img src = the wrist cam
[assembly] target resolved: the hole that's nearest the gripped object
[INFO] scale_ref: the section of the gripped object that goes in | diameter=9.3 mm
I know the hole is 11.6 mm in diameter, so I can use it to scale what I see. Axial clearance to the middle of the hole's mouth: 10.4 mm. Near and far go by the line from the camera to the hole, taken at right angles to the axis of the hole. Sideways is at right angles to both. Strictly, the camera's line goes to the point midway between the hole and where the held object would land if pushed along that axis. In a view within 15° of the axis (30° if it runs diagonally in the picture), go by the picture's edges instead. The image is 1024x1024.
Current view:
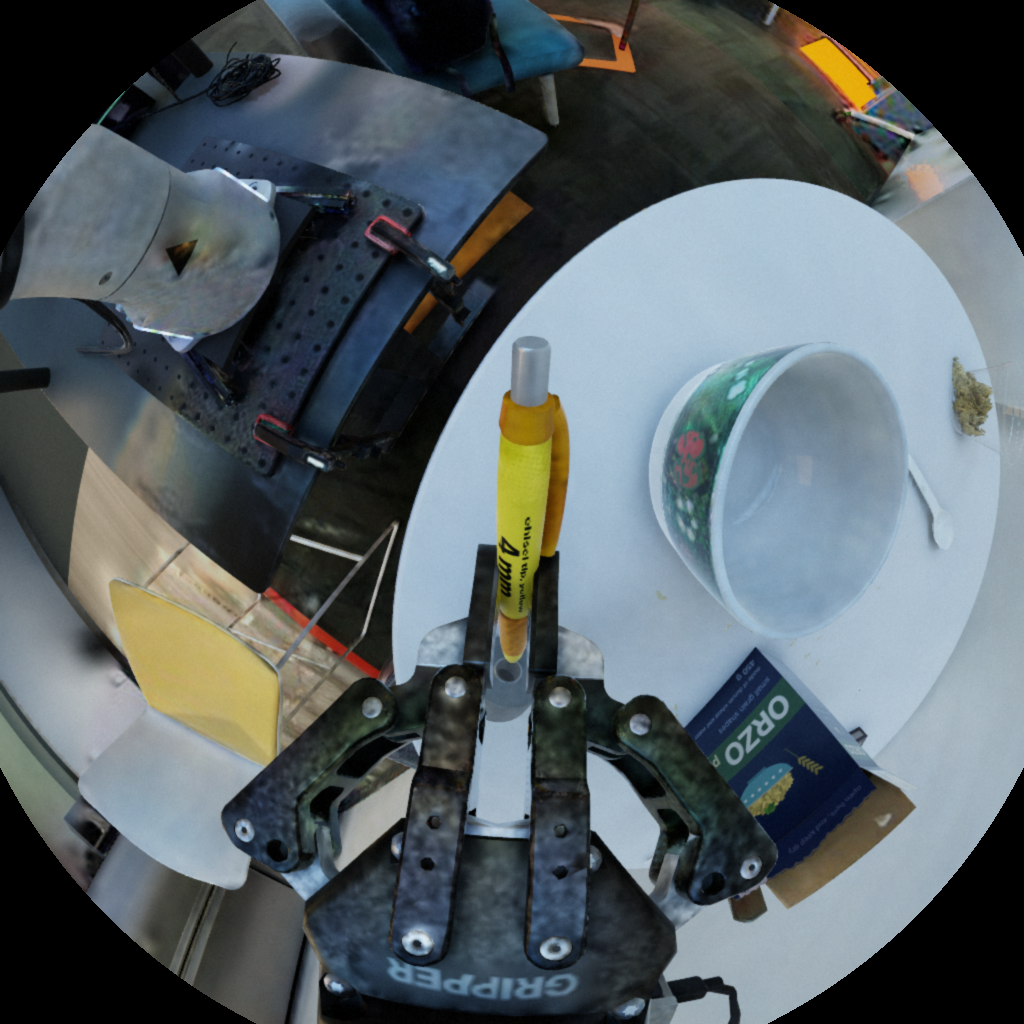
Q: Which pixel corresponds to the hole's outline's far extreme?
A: x=513, y=660

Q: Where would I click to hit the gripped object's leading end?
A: x=512, y=658

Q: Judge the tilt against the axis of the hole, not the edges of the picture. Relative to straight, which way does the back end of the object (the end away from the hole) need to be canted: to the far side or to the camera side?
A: Far side

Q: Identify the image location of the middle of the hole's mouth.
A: x=508, y=670

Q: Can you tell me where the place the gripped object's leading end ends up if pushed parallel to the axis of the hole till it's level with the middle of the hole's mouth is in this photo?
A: x=507, y=666

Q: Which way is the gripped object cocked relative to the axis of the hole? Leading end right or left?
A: right

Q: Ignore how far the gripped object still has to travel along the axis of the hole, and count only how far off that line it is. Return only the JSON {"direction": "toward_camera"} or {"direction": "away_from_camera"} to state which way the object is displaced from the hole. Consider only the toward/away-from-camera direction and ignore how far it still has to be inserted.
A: {"direction": "away_from_camera"}

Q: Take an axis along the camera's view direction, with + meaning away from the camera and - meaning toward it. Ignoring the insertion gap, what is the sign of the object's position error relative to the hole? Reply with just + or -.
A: +

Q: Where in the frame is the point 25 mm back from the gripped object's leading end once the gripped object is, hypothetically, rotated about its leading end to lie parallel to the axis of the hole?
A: x=526, y=632

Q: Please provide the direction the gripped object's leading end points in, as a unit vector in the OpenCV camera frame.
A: [-0.02, 0.67, 0.74]

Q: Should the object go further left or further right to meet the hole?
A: right
